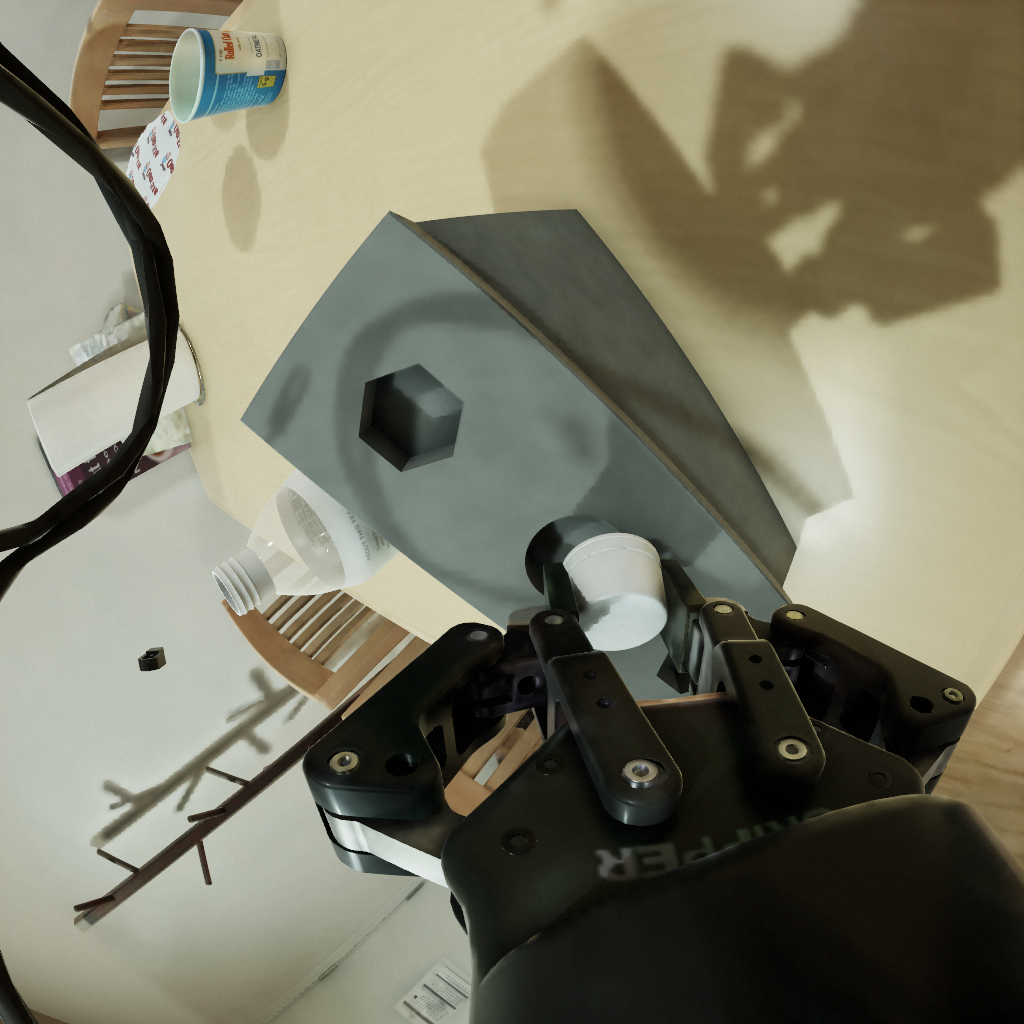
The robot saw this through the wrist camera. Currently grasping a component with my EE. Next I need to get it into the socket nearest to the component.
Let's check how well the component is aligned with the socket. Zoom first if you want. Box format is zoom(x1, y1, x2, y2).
zoom(420, 440, 710, 730)
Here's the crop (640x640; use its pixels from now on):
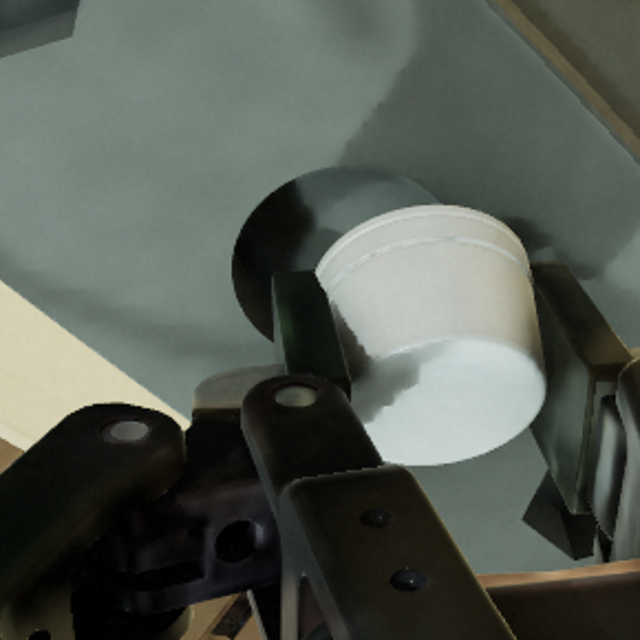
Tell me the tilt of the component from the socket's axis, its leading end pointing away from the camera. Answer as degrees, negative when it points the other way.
-15
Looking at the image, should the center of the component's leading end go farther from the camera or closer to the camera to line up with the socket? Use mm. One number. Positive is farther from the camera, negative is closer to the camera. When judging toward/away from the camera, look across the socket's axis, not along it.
+1
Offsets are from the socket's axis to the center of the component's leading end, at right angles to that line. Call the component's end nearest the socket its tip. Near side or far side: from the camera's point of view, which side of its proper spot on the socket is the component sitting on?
Near side
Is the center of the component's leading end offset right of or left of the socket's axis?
Right
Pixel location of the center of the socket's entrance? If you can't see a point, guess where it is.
(346, 268)
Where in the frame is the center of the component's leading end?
(420, 283)
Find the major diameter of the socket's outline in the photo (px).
229 px
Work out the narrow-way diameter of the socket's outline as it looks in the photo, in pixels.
194 px
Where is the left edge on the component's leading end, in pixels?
(312, 303)
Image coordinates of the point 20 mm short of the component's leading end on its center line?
(439, 390)
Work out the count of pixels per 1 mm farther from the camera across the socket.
5.4
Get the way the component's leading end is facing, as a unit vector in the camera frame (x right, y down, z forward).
[-0.01, -0.66, 0.75]
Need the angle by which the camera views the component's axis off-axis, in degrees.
49 deg
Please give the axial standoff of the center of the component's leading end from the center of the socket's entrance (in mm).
10 mm
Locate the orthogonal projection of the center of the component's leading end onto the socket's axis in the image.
(352, 303)
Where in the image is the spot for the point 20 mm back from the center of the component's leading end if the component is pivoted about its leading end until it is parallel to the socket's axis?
(440, 362)
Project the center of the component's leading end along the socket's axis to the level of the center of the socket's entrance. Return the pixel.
(411, 249)
